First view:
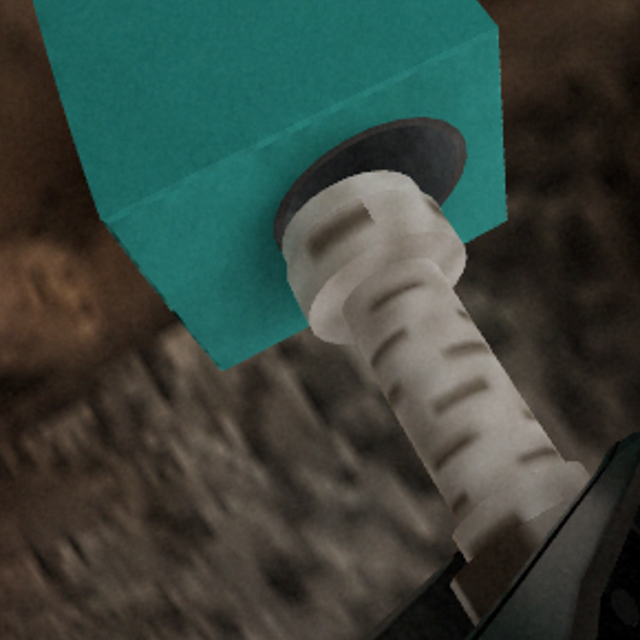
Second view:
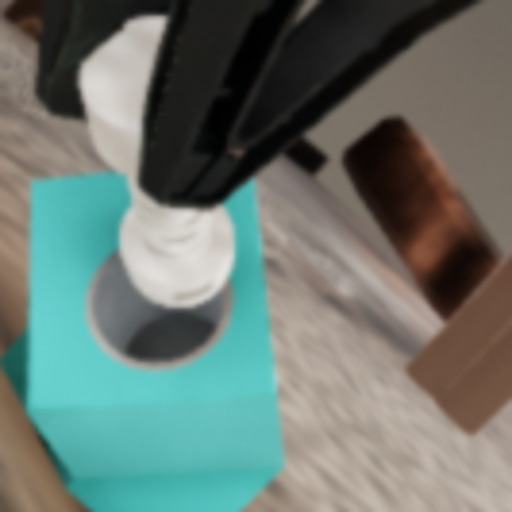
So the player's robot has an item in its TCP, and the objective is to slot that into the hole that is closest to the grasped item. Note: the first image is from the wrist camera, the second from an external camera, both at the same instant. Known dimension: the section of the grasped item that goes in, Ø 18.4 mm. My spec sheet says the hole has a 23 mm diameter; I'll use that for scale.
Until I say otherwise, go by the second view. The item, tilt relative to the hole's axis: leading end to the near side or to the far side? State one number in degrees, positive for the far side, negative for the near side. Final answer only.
-1

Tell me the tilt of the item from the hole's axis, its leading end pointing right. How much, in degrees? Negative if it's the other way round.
-3

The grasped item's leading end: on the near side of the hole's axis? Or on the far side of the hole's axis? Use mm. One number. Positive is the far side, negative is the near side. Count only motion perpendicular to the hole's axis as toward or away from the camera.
3.4

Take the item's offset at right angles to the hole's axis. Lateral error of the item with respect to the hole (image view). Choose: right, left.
Right

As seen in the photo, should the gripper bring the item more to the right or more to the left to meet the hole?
It should bring it more to the left.
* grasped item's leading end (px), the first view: x=350, y=221
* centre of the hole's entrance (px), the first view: x=373, y=196
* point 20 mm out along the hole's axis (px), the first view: x=457, y=330
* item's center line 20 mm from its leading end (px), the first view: x=433, y=366
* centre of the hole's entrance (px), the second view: x=157, y=300
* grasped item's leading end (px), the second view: x=179, y=264
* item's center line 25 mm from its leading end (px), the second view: x=168, y=184
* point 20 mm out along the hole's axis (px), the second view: x=141, y=246
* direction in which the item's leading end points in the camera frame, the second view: [0.17, 0.52, 0.84]
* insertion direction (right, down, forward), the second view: [0.22, 0.49, 0.84]
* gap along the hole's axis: 4.4 mm
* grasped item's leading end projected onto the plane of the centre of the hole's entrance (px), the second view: x=182, y=275
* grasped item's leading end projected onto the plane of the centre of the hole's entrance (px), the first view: x=333, y=192
